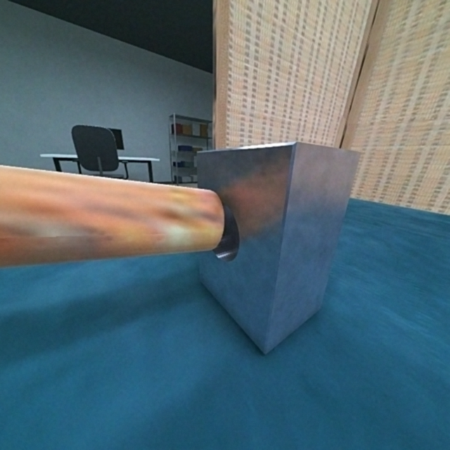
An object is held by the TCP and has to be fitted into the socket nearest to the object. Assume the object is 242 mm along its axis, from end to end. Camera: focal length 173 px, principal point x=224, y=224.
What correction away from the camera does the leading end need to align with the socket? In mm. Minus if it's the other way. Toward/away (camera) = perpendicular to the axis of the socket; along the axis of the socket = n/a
+1
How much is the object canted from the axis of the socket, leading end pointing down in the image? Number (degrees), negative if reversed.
+10
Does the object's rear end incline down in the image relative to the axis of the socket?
No
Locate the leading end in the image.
x=209, y=220
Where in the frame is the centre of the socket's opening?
x=219, y=232
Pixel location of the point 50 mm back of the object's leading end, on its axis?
x=52, y=218
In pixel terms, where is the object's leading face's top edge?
x=208, y=191
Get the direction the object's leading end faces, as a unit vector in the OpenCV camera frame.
[0.84, 0.00, 0.54]
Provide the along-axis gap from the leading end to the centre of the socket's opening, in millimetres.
4 mm
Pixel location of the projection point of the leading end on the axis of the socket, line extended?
x=211, y=234
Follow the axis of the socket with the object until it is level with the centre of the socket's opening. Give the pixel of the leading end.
x=218, y=219
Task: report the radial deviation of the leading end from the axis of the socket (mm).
6 mm
